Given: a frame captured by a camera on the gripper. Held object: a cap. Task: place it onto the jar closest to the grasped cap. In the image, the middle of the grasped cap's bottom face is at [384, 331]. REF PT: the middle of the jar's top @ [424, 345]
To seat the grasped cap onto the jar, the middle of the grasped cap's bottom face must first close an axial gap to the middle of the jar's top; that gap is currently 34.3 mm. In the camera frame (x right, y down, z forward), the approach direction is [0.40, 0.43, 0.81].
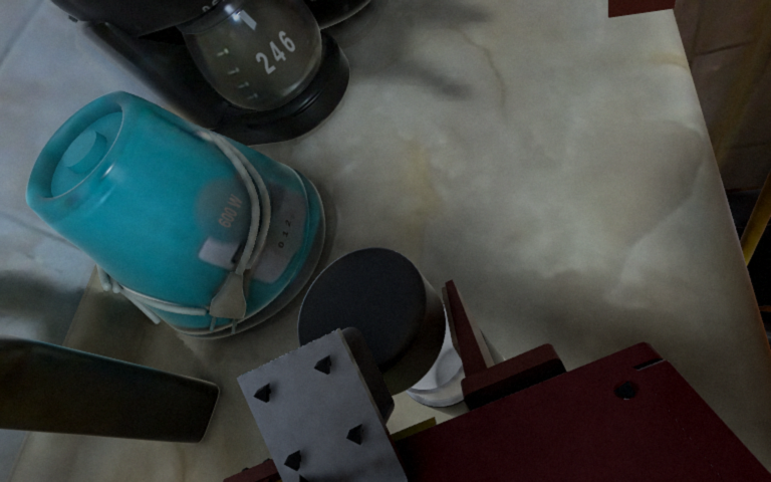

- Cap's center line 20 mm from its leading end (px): [359, 311]
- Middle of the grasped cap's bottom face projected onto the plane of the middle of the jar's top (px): [415, 351]

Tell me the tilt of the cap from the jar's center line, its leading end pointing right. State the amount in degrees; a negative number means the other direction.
2

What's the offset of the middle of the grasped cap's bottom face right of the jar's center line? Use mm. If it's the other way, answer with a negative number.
-4

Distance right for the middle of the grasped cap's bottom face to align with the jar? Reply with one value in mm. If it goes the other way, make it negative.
4

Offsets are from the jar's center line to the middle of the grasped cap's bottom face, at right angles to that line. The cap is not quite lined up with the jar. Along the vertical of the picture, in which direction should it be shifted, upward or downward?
Upward

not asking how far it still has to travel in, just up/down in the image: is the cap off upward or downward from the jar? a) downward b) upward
a

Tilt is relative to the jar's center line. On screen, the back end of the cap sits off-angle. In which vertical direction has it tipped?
Up

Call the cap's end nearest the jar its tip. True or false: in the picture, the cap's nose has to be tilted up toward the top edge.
True
